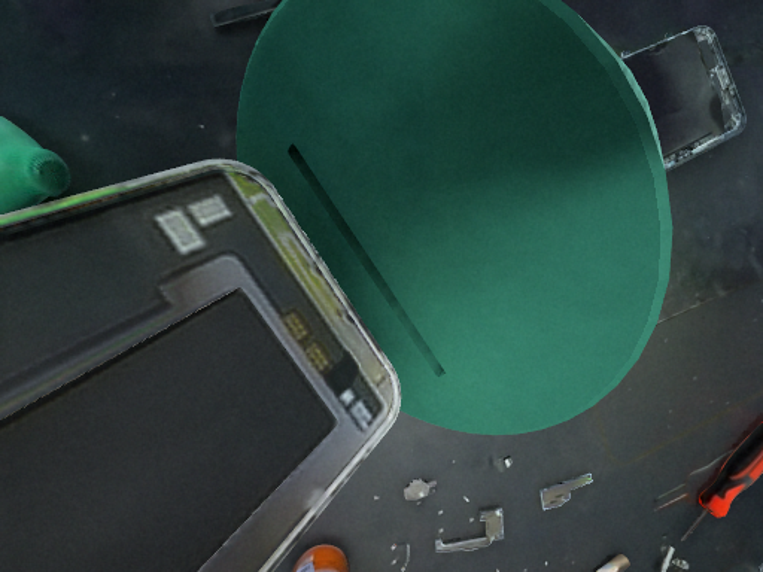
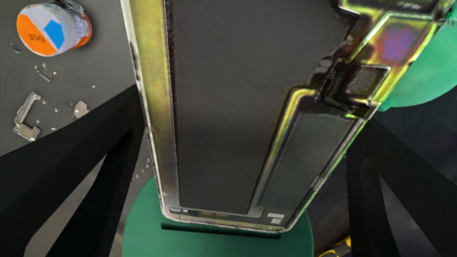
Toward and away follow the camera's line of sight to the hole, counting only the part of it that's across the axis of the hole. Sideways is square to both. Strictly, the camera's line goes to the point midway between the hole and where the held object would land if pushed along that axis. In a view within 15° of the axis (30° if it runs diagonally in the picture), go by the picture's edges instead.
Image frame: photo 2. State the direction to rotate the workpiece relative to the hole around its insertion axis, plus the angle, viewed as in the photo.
counterclockwise, 2°
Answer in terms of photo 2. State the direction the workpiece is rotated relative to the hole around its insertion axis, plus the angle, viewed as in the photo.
clockwise, 2°
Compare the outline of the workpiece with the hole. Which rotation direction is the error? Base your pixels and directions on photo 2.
Clockwise
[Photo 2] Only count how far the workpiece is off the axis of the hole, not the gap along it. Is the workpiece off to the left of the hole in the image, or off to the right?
It's off to the right.
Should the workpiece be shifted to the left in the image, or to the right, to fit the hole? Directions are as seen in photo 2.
It should be shifted to the left.
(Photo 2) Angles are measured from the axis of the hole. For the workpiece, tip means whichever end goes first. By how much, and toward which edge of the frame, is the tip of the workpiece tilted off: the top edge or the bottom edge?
7° toward the bottom edge
